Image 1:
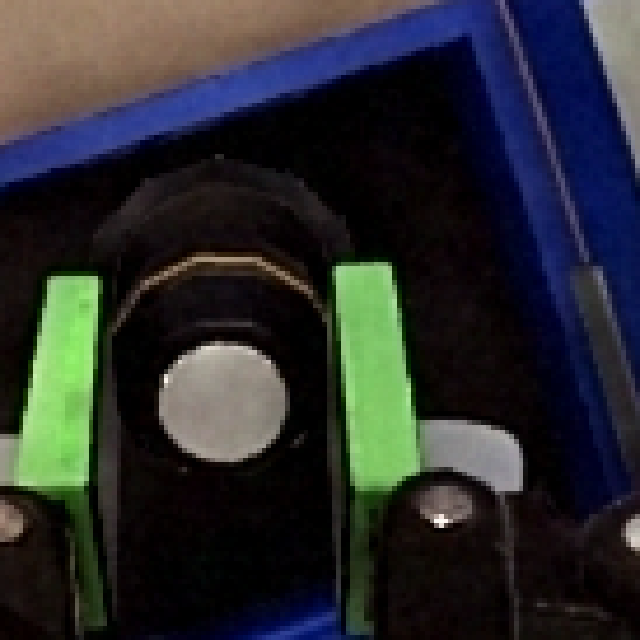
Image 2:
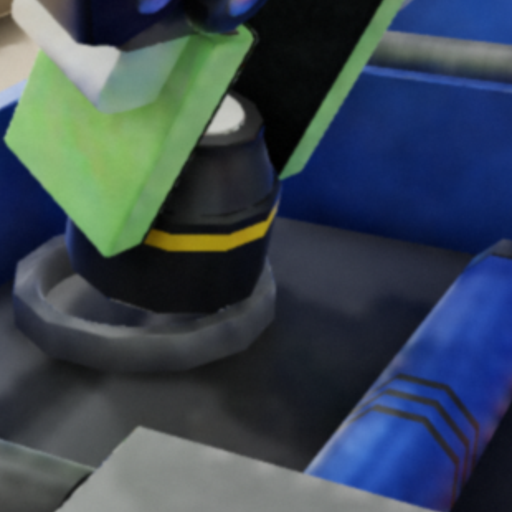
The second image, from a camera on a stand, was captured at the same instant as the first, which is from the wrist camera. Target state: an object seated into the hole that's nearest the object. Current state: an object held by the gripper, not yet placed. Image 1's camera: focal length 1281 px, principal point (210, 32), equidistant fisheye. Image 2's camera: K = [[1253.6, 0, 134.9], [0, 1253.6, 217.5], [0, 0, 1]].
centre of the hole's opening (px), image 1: (223, 298)
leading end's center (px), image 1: (223, 332)
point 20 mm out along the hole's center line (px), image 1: (220, 316)
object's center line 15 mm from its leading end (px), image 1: (223, 373)
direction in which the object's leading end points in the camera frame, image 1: [0.01, -0.11, 0.99]
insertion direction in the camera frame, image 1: [0.03, 0.10, 1.00]
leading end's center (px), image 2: (163, 259)
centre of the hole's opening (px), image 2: (143, 272)
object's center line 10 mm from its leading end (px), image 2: (173, 200)
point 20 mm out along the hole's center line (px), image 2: (140, 146)
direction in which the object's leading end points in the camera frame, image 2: [-0.13, 0.84, 0.53]
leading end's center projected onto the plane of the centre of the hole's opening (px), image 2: (163, 282)
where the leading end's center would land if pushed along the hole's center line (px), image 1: (224, 329)
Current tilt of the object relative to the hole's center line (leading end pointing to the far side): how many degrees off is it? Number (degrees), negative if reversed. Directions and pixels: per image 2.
8
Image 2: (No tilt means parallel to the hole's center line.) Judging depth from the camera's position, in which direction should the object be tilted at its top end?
Away from the camera's position
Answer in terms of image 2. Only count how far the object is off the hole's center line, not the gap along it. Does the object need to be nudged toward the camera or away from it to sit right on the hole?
Away from it
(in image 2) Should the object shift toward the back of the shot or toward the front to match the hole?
Toward the back
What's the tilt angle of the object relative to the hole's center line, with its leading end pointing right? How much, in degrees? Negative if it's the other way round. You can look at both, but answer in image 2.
-9
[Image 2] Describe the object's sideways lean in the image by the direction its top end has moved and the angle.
Right, 9°
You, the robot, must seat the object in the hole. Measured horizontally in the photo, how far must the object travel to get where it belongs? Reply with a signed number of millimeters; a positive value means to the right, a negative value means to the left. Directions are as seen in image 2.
-3.0 mm
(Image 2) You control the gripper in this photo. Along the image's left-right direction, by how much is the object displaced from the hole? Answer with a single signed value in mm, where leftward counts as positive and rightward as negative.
-3.0 mm
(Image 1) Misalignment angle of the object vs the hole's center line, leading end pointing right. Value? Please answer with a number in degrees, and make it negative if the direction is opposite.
-1
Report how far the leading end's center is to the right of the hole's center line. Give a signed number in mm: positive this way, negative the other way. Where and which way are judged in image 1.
0.0
